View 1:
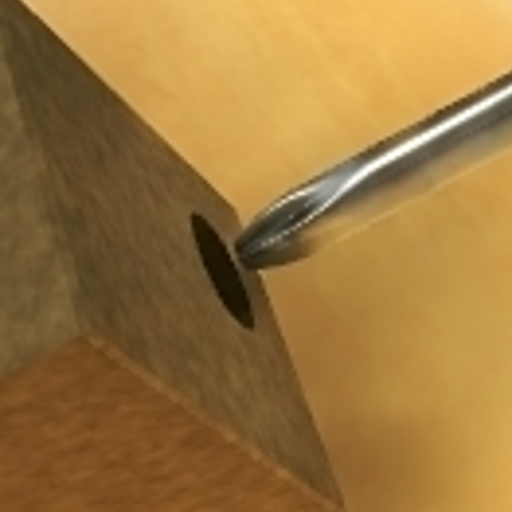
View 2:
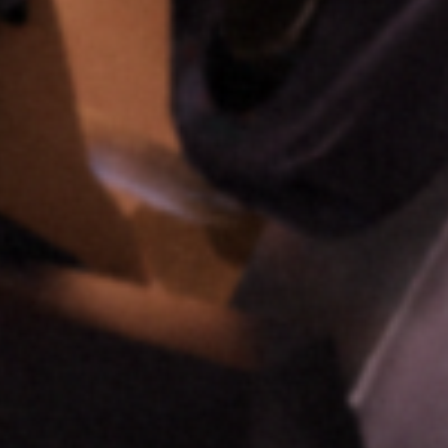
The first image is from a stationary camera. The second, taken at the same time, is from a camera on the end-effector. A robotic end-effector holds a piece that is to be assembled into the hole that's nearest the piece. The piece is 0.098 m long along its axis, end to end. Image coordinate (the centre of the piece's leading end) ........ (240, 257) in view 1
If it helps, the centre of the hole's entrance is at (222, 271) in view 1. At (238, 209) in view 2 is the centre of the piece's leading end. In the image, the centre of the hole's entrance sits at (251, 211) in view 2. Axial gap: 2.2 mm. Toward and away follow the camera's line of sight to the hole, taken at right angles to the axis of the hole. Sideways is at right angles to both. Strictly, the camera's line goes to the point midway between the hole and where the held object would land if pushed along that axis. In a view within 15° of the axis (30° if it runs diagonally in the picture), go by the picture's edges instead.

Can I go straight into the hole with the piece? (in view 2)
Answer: Yes. It's lined up and straight, so push it straight in.
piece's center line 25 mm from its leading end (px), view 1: (475, 132)
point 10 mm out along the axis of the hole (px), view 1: (315, 224)
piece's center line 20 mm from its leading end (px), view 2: (105, 148)
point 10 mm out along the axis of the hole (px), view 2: (187, 180)
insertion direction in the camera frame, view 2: [0.65, 0.29, 0.71]
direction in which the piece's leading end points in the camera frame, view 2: [0.65, 0.27, 0.71]
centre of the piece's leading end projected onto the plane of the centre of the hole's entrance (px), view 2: (252, 216)
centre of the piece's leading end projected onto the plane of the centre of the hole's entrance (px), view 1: (219, 267)

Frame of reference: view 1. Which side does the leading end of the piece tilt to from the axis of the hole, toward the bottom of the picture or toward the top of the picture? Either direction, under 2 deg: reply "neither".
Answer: neither
